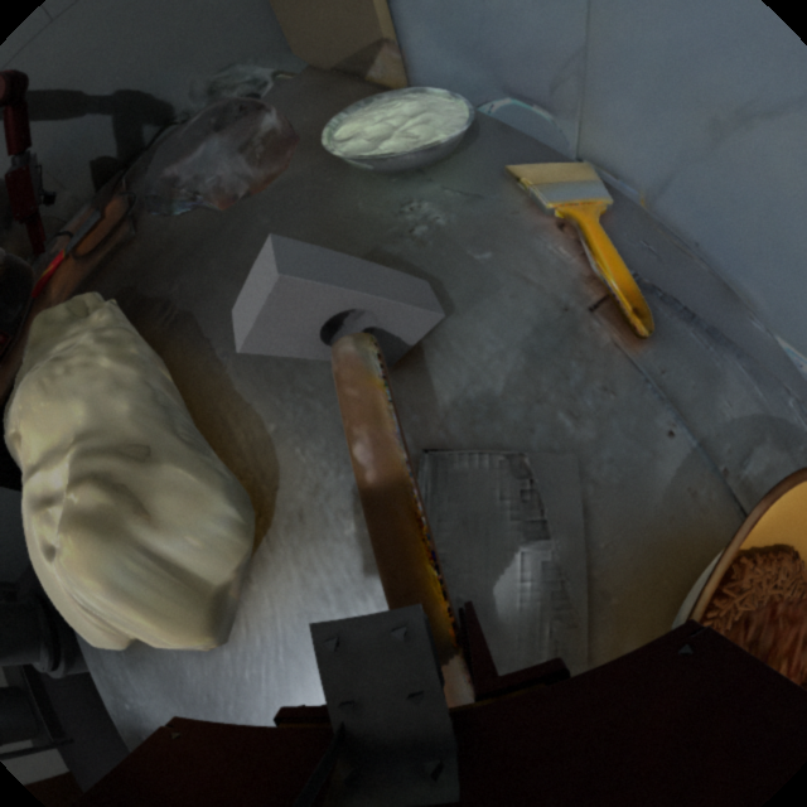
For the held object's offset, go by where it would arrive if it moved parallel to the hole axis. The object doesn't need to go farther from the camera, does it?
No, it doesn't.
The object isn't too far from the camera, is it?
Yes, it is.
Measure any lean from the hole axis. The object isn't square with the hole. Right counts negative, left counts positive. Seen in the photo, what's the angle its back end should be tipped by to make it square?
-5°
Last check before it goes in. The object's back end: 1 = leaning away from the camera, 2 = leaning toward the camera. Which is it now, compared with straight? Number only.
1
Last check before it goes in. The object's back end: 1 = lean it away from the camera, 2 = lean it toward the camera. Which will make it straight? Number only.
2
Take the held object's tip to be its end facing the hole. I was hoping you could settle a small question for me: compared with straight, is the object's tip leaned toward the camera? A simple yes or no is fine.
Yes
